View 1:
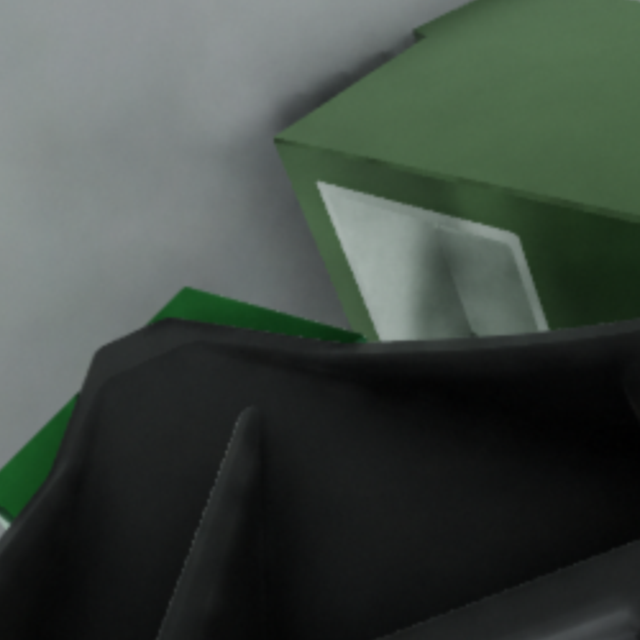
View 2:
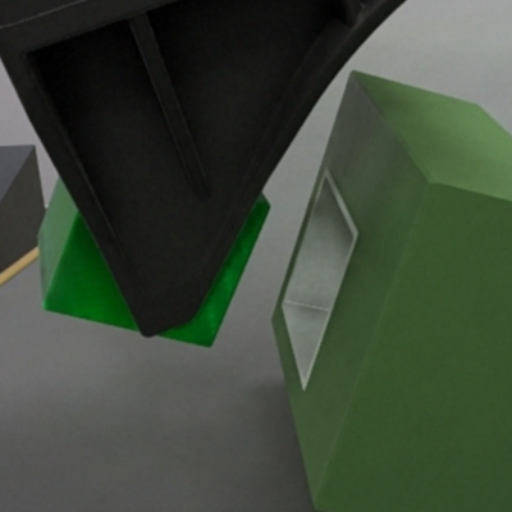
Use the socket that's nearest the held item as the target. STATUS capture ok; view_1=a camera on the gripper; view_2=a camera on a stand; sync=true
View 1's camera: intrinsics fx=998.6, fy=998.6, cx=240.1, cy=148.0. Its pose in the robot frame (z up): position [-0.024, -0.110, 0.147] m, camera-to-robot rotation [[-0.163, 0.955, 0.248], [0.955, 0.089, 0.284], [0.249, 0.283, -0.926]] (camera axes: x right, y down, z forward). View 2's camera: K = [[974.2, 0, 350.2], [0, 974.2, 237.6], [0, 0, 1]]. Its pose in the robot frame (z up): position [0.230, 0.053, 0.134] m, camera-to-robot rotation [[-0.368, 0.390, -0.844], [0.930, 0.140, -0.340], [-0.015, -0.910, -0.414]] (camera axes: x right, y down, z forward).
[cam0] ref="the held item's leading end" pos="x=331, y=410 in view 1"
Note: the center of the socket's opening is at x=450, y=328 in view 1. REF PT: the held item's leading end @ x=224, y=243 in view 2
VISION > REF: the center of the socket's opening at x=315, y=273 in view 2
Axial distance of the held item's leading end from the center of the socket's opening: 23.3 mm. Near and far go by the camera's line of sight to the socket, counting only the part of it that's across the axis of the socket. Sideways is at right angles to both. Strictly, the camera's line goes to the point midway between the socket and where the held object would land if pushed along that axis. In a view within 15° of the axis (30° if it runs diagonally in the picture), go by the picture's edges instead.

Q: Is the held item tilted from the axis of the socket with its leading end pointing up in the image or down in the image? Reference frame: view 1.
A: up
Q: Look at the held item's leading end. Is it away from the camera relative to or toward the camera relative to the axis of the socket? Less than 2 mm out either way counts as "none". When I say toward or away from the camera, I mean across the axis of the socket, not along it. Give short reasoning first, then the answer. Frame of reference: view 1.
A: View 1: leading end at x=331, y=410, socket at x=450, y=328
View 2: leading end at x=224, y=243, socket at x=315, y=273
Let g be the gap along the axis, d the offset away from view 1's camera, and s the offset downward in view 1
s ≈ -1.8 mm
In view 1 it looks 19.4 mm out along the axis: 0.89 g + 0.46 d = 19.4
In view 2 it looks -2.4 mm across the axis (down is positive): 0.96 d - 0.28 s = -2.4
Solving: g = 23.4 mm, d = -3.0 mm
=> toward
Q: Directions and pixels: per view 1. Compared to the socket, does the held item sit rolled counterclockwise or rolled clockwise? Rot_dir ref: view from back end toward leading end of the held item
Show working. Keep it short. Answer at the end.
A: Across its leading end, its midline runs from x=264, y=304 to x=392, y=504
Matched to the socket, that would run from x=267, y=305 to x=389, y=502
So it's rolled about 2° counterclockwise
=> counterclockwise
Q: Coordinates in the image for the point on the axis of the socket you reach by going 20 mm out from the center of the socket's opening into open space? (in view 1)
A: x=352, y=410
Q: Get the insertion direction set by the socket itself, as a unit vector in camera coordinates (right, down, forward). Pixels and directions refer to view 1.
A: [0.77, -0.50, 0.40]
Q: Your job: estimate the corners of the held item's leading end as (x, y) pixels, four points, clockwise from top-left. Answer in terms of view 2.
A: x=236, y=148, x=272, y=206, x=211, y=349, x=184, y=275
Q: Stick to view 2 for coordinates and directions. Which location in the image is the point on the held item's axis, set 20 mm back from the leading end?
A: x=146, y=222
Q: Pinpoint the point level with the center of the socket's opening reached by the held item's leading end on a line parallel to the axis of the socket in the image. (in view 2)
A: x=315, y=263
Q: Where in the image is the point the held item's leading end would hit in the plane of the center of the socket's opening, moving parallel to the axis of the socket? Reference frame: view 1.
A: x=449, y=312
